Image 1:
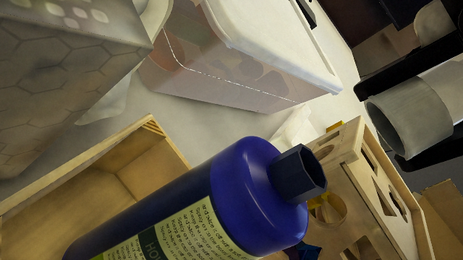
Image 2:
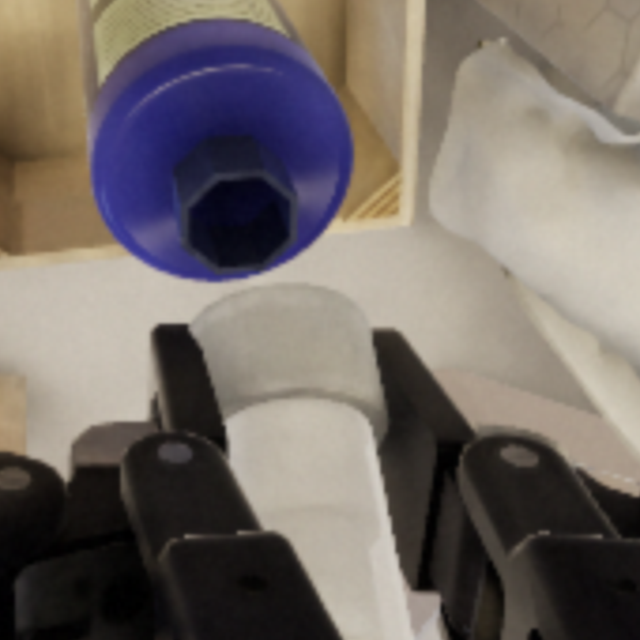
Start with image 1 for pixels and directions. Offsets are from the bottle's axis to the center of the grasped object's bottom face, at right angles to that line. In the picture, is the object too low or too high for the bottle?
It's too high in the picture.

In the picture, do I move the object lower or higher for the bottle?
Move it lower in the picture.

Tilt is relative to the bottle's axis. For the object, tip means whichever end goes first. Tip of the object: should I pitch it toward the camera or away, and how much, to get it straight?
Away, 19°

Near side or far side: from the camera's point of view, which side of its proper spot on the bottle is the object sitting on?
Far side

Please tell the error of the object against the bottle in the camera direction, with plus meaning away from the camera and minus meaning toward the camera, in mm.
+1.9 mm

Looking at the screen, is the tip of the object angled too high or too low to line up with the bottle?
Too low
